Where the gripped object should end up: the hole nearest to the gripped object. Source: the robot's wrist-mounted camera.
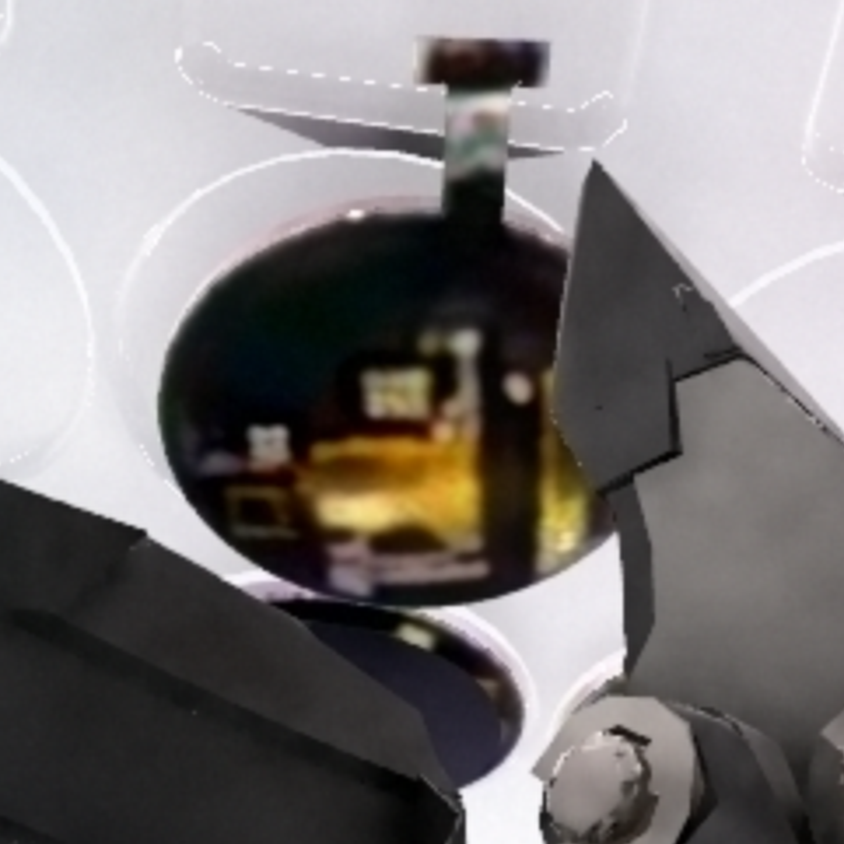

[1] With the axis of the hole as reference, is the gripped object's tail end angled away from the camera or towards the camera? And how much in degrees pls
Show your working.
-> If it were straight, the gripped object would be seen about 40° from end-on
It's seen about 39° from end-on
Its tail end leans 40 - 39 = 1° towards the camera, so its leading end points away from the camera
So: 1° towards
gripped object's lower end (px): (414, 417)
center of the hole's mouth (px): (365, 394)
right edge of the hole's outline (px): (627, 427)
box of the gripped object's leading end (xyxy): [162, 191, 665, 588]
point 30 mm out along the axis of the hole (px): (326, 649)
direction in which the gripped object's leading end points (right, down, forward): [-0.07, -0.44, 0.89]
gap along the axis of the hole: 3.2 mm
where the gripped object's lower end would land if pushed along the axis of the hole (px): (416, 395)
